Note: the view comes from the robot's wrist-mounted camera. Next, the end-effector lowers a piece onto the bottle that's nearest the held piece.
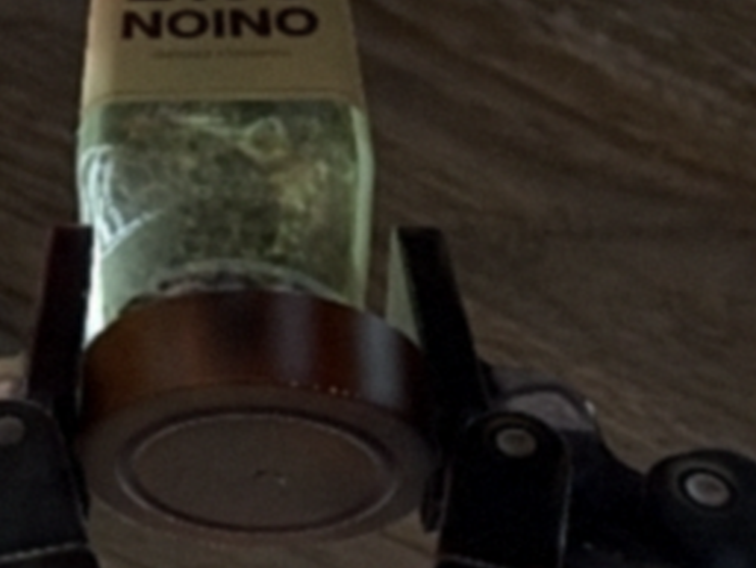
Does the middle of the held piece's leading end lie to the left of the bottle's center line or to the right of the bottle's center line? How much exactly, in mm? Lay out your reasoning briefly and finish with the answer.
Leading end at (252,385), bottle at (227,358)
Gap along the axis ≈ 11.3 mm
Pushed straight on, it lands at (249,319)
Its miss has a component of 22.7 px right
Scale that way ≈ 7.4 px/mm
Offset = 22.7 / 7.4 = 3.1 mm
Final answer: Right, 3.1 mm
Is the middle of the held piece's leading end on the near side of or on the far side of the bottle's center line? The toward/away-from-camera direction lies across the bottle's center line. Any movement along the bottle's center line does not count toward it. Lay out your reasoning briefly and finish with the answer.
Leading end at (252,385), bottle at (227,358)
Gap along the axis ≈ 11.3 mm
Pushed straight on, it lands at (249,319)
Its miss has a component of 39.0 px to the near side
Scale that way ≈ 5.0 px/mm
Offset = 39.0 / 5.0 = 7.8 mm
Final answer: Near side
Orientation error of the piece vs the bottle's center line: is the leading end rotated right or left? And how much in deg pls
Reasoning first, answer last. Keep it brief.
Leading end at (252,385)
10 mm back along its center line: (254,458)
If it were straight, that would be at (255,450)
The difference has a component of 1.3 px left
At about 8.24 px/mm, that's 1.3 / 8.24 = 0.2 mm
Its rear end leans asin(0.2 / 10) = 1° that way, so its leading end points right
Final answer: Right, 1 degree
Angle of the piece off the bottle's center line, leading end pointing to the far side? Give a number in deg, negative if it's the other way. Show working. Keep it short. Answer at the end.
If it were straight, the piece would be seen about 50° from end-on
It's seen about 61° from end-on
Its rear end leans 61 - 50 = 11° to the far side, so its leading end points to the near side
Final answer: -11
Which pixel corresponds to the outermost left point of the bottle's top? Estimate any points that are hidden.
(87,359)
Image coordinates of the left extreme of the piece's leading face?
(76,384)
